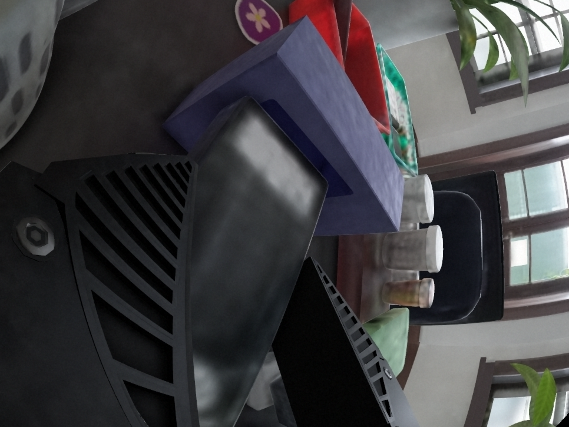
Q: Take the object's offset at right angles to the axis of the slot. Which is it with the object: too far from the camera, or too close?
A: Too close to the camera, 4 mm.

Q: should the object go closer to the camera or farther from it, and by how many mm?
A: farther from the camera, 4 mm

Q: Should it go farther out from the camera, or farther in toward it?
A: Farther out from the camera, 4 mm.

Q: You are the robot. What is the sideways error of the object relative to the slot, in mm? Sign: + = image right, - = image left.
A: -9 mm

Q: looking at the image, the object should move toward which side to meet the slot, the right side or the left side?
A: the right side

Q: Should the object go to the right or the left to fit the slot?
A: It should go to the right.
